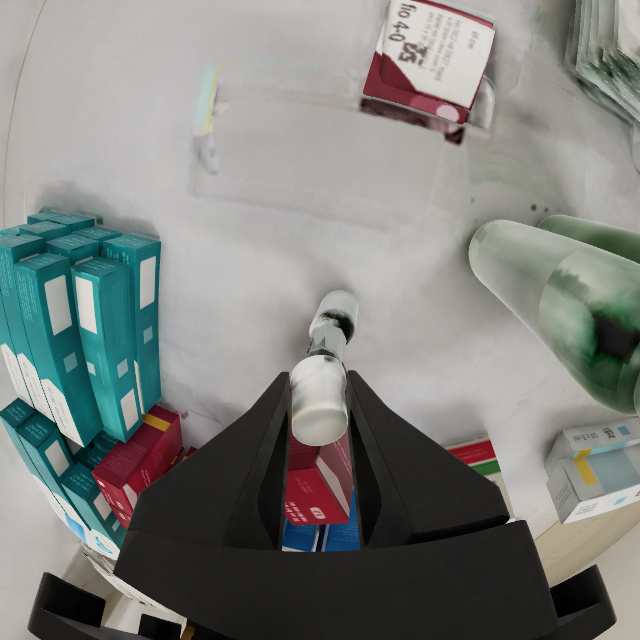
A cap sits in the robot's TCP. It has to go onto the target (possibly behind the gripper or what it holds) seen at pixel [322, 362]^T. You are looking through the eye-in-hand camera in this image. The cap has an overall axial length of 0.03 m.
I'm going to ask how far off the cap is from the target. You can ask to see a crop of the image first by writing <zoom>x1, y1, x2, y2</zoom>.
<zoom>260, 310, 420, 470</zoom>
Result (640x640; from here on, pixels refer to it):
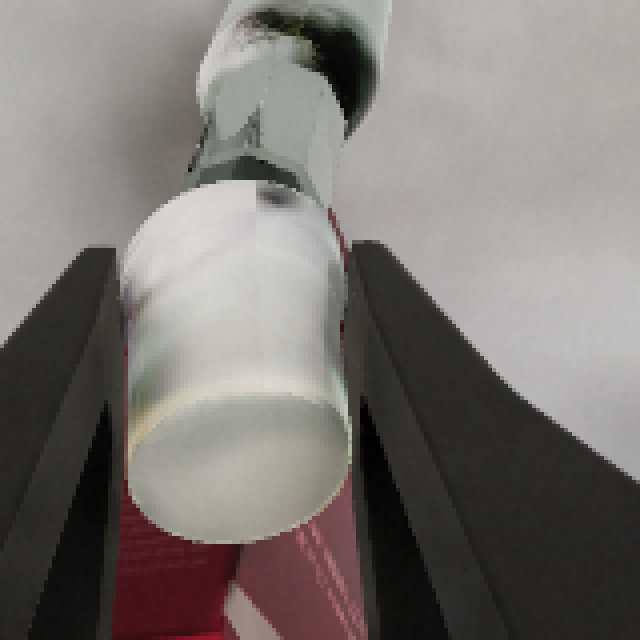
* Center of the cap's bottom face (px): [230, 267]
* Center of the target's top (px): [248, 211]
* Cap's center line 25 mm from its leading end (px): [236, 435]
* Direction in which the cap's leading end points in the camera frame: [-0.03, -0.40, 0.92]
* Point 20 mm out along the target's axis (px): [216, 314]
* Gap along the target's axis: 17 mm
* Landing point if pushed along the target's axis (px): [256, 184]
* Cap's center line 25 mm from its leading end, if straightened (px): [178, 430]
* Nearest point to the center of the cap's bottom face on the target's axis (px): [222, 296]
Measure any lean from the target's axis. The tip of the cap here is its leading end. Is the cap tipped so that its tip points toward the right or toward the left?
Its tip points toward the left.
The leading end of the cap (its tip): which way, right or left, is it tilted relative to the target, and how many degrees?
Left, 11°
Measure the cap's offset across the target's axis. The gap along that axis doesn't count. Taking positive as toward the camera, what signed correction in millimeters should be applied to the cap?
-4 mm
